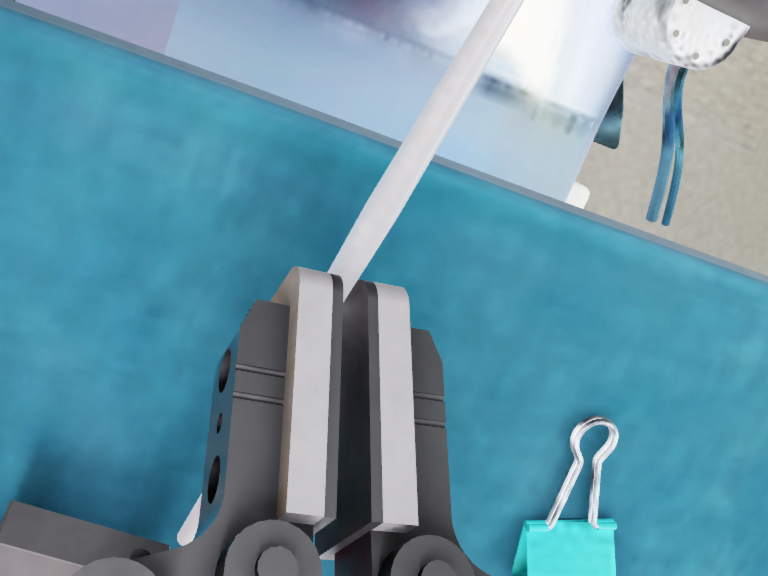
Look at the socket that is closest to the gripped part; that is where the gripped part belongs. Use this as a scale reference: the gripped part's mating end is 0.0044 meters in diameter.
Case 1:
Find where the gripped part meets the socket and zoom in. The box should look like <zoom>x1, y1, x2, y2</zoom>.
<zoom>110, 436, 250, 576</zoom>
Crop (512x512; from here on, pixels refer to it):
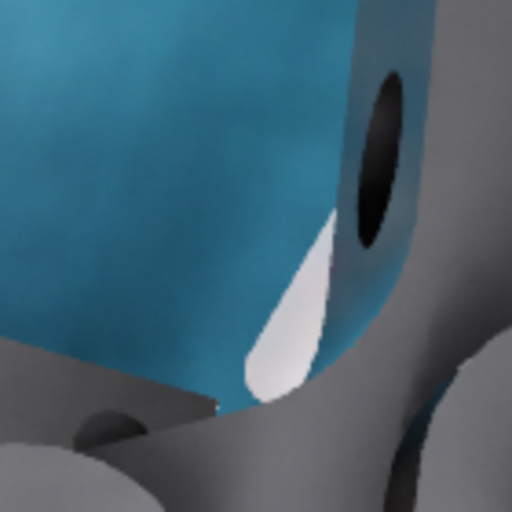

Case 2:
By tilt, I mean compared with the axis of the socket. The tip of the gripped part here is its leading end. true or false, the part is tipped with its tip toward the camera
false

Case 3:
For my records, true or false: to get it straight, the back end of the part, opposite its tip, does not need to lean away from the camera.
False
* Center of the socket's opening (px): [113, 446]
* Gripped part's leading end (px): [276, 376]
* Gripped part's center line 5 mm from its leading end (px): [295, 345]
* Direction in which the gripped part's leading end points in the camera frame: [-0.39, 0.59, 0.71]
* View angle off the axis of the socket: 36°
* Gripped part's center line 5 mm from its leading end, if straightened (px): [302, 331]
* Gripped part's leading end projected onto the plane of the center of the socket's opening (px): [209, 493]
